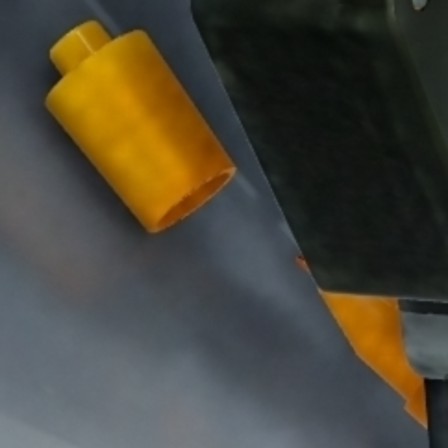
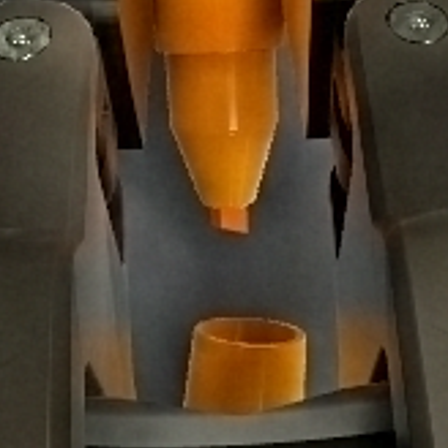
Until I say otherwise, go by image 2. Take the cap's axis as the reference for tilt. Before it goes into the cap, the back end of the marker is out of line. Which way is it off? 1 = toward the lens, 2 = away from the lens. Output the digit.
1

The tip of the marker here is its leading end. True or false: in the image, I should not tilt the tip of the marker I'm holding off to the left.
False

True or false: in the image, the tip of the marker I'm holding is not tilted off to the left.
True

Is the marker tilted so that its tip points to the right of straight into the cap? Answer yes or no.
yes

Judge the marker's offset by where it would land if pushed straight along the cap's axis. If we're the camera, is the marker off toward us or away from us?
toward us

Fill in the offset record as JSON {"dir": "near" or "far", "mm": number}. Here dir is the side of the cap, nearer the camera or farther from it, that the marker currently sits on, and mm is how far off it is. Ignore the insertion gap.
{"dir": "near", "mm": 8.2}

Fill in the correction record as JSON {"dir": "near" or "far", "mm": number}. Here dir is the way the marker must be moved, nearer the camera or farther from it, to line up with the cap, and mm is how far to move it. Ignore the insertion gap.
{"dir": "far", "mm": 8.2}

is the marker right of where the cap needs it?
no
